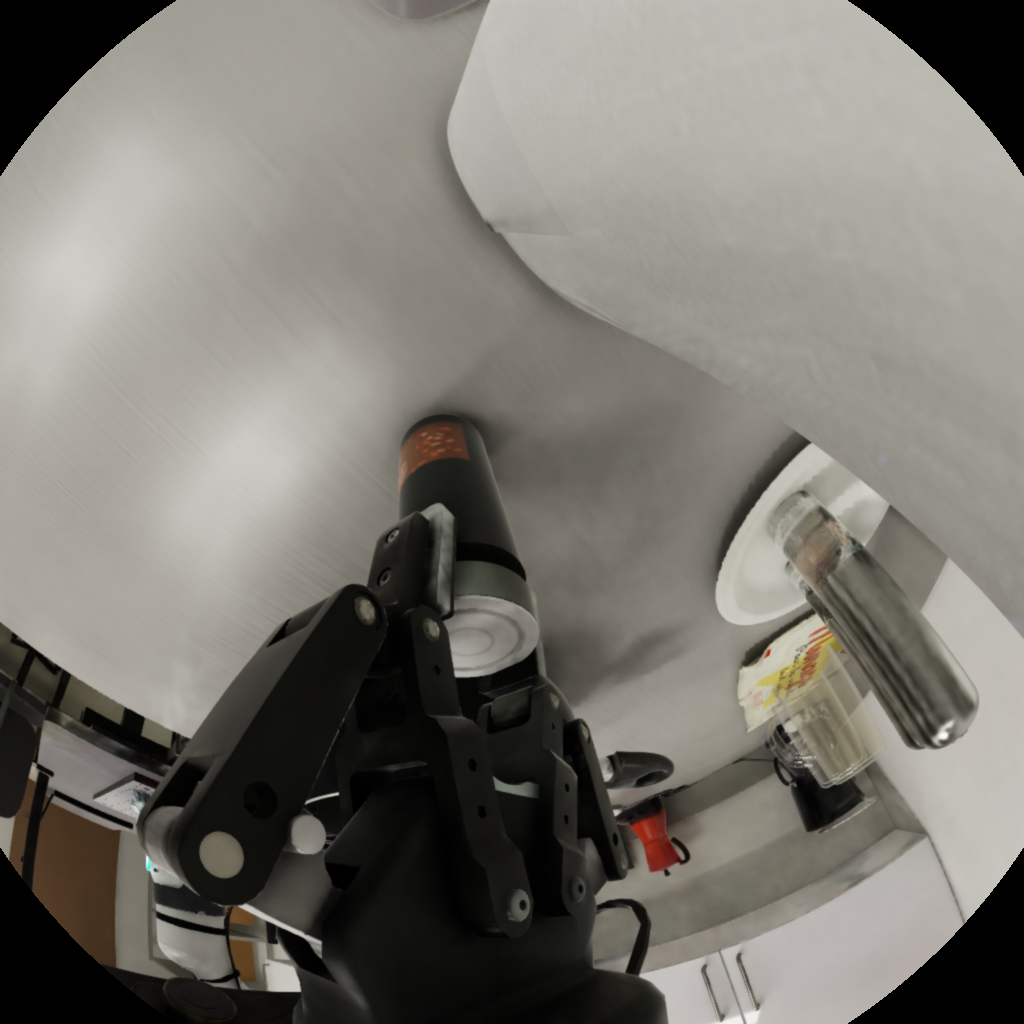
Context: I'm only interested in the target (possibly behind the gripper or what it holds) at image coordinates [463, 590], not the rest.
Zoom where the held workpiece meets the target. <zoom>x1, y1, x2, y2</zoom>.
<zoom>330, 490, 580, 740</zoom>
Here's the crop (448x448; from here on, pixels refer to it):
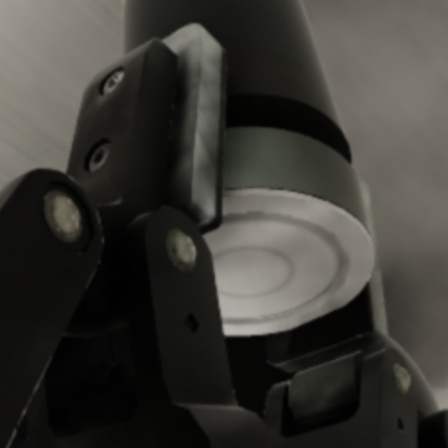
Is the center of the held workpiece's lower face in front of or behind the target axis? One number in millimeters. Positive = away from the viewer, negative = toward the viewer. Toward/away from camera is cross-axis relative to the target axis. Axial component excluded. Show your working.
Leading end at [243, 210], target at [239, 180]
Gap along the axis ≈ 6.7 mm
Pushed straight on, it lands at [238, 181]
Its miss has a component of 0.6 px away from the viewer
Scale that way ≈ 3.81 px/mm
Offset = 0.6 / 3.81 = 0.2 mm
=> 0.2
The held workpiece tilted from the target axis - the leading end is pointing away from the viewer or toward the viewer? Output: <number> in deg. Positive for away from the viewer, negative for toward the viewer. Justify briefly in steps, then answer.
Leading end at [243, 210]
10 mm back along its center line: [246, 259]
If it were straight, that would be at [252, 258]
The difference has a component of 0.5 px away from the viewer
At about 3.63 px/mm, that's 0.5 / 3.63 = 0.1 mm
Its rear end leans asin(0.1 / 10) = 1° that way, so its leading end points toward the viewer
=> -1
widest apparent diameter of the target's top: 229 px
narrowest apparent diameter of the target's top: 153 px
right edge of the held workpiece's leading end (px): [362, 197]
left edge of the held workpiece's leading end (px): [126, 220]
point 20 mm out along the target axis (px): [255, 273]
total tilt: 5 degrees
